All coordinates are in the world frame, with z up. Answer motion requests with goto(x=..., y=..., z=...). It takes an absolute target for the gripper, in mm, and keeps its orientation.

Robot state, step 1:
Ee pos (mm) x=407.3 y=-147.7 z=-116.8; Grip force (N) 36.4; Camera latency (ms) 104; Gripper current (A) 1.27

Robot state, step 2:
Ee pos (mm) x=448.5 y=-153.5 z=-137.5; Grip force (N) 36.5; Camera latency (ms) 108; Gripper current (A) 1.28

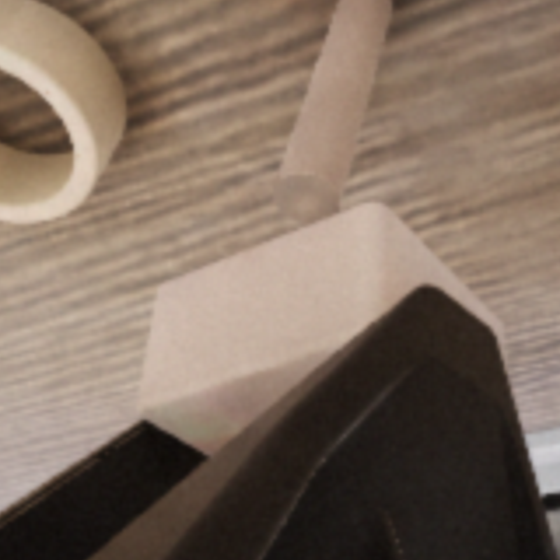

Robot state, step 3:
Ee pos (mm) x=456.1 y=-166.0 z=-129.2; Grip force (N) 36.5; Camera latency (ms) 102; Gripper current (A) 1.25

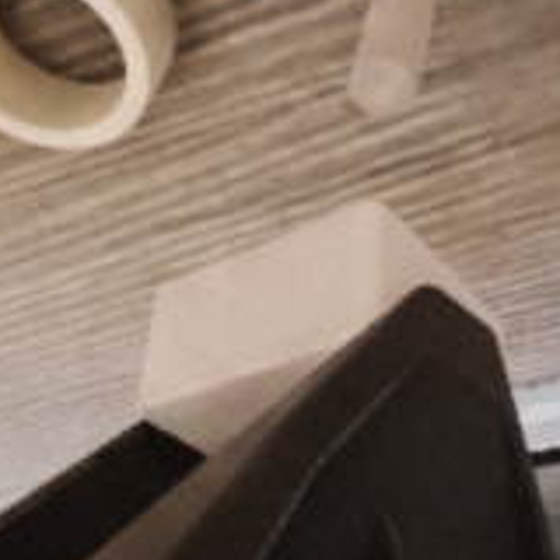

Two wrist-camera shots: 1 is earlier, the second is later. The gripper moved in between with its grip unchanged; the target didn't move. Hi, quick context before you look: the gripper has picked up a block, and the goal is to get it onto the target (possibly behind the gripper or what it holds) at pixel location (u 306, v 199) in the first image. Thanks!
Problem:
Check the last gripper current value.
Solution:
1.25 A
